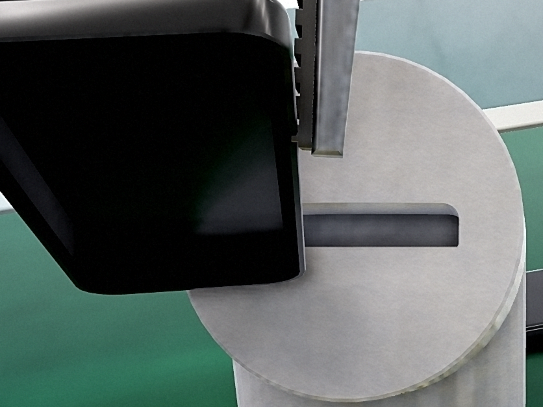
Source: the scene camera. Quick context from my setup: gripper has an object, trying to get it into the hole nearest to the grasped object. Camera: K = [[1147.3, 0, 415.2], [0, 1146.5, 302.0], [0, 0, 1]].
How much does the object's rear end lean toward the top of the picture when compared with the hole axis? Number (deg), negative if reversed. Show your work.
Leading end at x=194, y=273
50 mm back along its center line: x=163, y=193
If it were straight, that would be at x=107, y=251
The difference has a component of 58.6 px toward the top of the picture
At about 5.77 px/mm, that's 58.6 / 5.77 = 10.2 mm
Its rear end leans asin(10.2 / 50) = 12° that way, so its leading end points toward the bottom of the picture
Final answer: 12

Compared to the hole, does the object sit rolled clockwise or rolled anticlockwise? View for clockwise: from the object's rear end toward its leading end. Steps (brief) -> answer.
Across its leading end, its midline runs from x=101, y=279 to x=287, y=267
Matched to the hole, that would run from x=101, y=270 to x=287, y=276
So it's rolled about 6° anticlockwise
Final answer: Anticlockwise

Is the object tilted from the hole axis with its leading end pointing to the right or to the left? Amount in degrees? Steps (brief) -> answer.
Leading end at x=194, y=273
50 mm back along its center line: x=163, y=193
If it were straight, that would be at x=107, y=251
The difference has a component of 51.4 px to the right
At about 5.61 px/mm, that's 51.4 / 5.61 = 9.2 mm
Its rear end leans asin(9.2 / 50) = 11° that way, so its leading end points to the left
Final answer: 11° left

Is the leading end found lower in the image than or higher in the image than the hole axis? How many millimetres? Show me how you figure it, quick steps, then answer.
Leading end at x=194, y=273, hole at x=346, y=224
Gap along the axis ≈ 4.7 mm
Pushed straight in, it lands at x=201, y=275
Its miss has a component of 48.9 px toward the bottom of the picture
Scale that way ≈ 4.57 px/mm
Offset = 48.9 / 4.57 = 10.7 mm
Final answer: 10.7 mm lower

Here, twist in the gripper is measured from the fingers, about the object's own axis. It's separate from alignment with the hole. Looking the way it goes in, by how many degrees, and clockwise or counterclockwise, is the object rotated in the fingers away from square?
It's rotated 6° counterclockwise away from square.

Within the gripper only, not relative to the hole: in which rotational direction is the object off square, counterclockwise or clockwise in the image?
Counterclockwise

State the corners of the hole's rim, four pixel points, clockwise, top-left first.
x=236, y=203, x=459, y=202, x=458, y=246, x=235, y=246

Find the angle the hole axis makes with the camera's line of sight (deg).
12
